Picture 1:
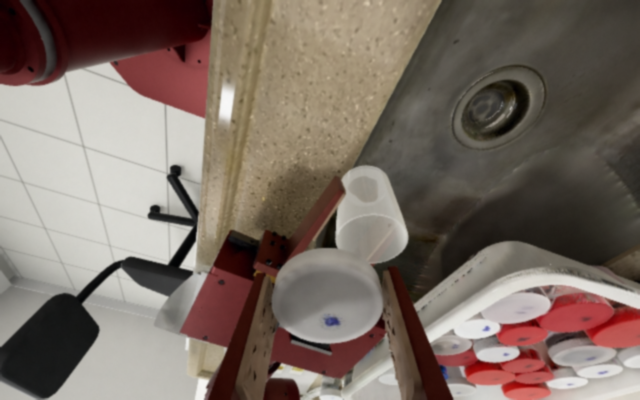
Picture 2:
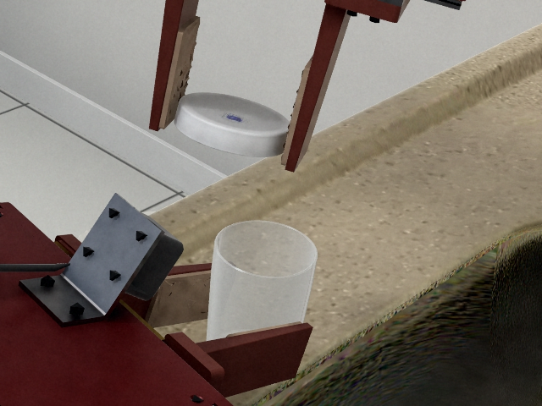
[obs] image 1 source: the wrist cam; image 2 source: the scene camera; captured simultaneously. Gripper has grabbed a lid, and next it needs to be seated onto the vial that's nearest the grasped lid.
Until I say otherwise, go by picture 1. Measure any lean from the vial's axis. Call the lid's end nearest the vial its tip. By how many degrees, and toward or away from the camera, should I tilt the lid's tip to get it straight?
12.2 degrees, toward the camera.
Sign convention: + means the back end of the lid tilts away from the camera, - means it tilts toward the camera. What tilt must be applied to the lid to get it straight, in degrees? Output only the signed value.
+12.2
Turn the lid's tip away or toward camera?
toward
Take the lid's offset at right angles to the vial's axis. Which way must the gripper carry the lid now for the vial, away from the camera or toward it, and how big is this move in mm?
Away from the camera, 11.9 mm.
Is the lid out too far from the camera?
No
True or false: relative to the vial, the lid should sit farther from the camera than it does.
True
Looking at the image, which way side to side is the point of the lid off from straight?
Left
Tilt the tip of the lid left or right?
Right
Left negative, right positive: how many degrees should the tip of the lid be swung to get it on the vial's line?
4.4°
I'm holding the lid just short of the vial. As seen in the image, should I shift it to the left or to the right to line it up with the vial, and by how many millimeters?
To the right, 21.6 mm
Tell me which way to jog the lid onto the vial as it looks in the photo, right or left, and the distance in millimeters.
Right, 21.6 millimeters
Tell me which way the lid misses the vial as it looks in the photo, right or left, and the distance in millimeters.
Left, 21.6 millimeters
